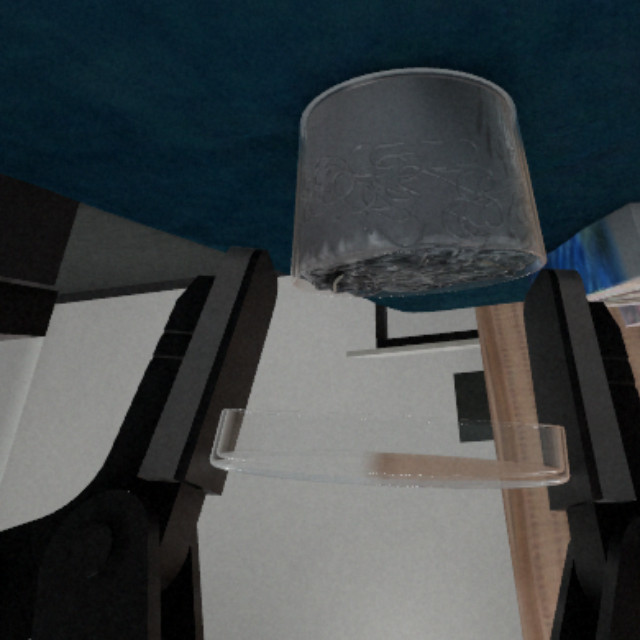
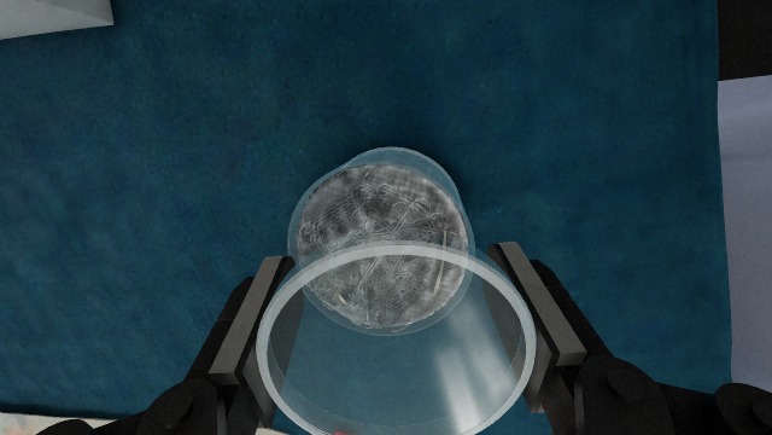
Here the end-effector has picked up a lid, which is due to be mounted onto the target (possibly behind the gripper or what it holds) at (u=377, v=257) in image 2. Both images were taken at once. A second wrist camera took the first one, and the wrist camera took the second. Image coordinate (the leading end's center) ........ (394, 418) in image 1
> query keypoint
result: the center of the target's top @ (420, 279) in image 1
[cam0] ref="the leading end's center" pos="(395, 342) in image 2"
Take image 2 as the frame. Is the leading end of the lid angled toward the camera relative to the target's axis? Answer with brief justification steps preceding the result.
Leading end at (395, 342)
10 mm back along its center line: (397, 378)
If it were straight, that would be at (390, 375)
The difference has a component of 2.1 px away from the camera
At about 3.87 px/mm, that's 2.1 / 3.87 = 0.5 mm
Its tail end leans asin(0.5 / 10) = 3° that way, so its leading end points toward the camera
Answer: Yes

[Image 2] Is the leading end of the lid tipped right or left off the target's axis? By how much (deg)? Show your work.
Leading end at (395, 342)
10 mm back along its center line: (397, 378)
If it were straight, that would be at (390, 375)
The difference has a component of 7.4 px right
At about 4.93 px/mm, that's 7.4 / 4.93 = 1.5 mm
Its tail end leans asin(1.5 / 10) = 9° that way, so its leading end points left
Answer: 9° left

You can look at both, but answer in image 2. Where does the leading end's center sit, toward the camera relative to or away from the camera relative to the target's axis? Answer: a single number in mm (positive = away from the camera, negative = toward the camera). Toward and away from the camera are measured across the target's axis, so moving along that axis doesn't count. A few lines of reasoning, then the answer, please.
Image 2: leading end at (395, 342), target at (377, 257)
Image 1: leading end at (394, 418), target at (420, 279)
Let g be the gap along the axis, d the offset away from image 2's camera, and s the offset to the right in image 2
s ≈ 9.8 mm
In image 2 it looks 17.1 mm out along the axis: 0.45 g + 0.89 d - 0.1 s = 17.1
In image 1 it looks 23.3 mm out along the axis: 0.99 g - 0.15 d - 0.05 s = 23.3
Solving: g = 25.2 mm, d = 7.6 mm
Answer: 7.6

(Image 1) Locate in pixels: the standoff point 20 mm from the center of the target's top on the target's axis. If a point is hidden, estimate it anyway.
(428, 380)

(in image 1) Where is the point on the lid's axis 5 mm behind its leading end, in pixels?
(392, 453)

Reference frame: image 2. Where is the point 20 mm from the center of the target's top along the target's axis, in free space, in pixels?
(365, 291)

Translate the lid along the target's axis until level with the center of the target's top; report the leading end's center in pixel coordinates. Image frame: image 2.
(403, 286)

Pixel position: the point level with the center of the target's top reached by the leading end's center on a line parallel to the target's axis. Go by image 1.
(389, 274)

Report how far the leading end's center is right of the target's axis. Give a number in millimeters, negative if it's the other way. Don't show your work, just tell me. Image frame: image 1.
-6.9

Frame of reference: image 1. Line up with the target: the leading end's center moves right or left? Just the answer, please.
Right

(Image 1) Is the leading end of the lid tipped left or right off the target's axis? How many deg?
7° right
